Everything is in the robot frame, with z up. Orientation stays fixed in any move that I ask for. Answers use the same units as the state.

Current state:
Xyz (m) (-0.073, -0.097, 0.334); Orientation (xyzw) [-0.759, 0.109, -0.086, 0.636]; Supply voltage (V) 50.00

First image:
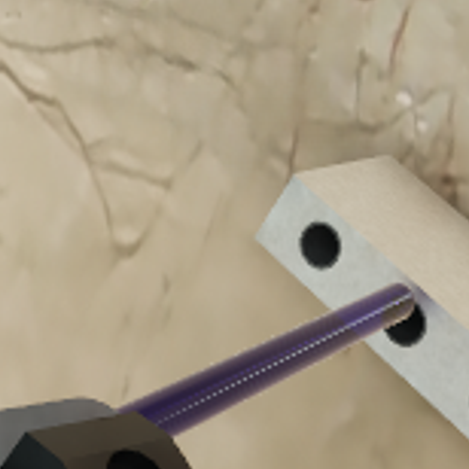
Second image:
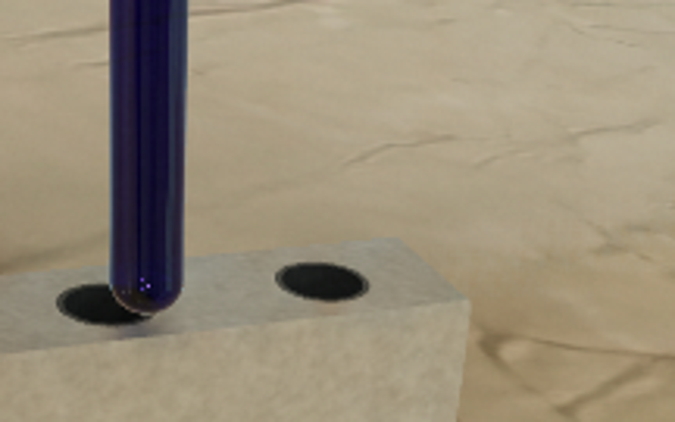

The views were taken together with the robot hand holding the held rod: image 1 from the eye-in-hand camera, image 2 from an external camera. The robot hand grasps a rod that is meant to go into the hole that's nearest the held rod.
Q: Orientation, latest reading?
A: [-0.759, 0.109, -0.086, 0.636]
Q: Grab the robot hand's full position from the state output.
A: (-0.073, -0.097, 0.334)
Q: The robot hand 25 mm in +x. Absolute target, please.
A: (-0.048, -0.097, 0.334)
